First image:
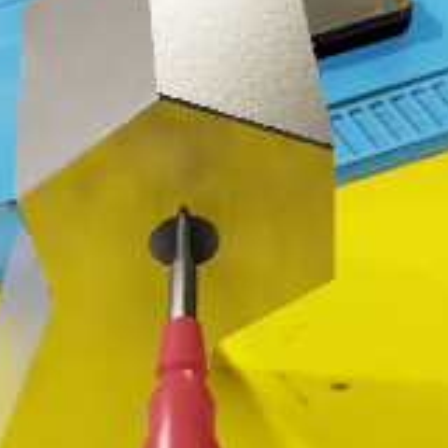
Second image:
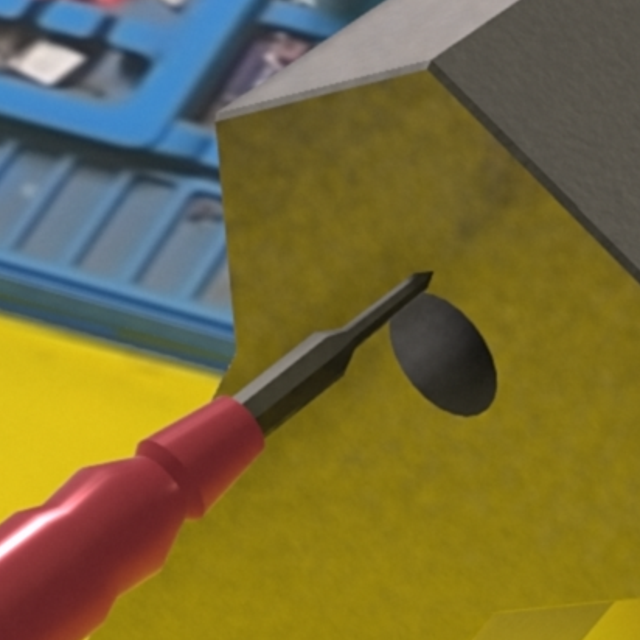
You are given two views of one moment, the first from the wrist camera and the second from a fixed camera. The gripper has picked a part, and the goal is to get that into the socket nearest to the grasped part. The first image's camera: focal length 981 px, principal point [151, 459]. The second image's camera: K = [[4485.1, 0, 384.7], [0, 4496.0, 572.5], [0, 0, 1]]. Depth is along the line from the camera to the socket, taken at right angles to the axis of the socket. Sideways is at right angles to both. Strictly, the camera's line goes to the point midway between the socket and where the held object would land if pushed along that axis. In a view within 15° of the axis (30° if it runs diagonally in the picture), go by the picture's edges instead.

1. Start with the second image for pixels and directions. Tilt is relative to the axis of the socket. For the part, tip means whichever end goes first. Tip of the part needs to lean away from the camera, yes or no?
Yes

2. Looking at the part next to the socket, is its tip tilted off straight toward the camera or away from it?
Its tip is tilted off toward the camera.

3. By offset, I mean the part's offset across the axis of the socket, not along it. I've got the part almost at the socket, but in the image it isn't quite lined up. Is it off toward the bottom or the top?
top

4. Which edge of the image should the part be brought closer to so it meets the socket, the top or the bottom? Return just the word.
bottom

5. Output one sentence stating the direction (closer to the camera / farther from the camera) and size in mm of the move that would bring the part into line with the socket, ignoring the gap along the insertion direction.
Move it 7.2 mm farther from the camera.

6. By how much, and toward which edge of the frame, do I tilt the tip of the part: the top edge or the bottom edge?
2.1° toward the bottom edge

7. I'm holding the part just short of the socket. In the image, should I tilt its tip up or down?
Down

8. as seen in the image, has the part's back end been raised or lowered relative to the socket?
it's been lowered.
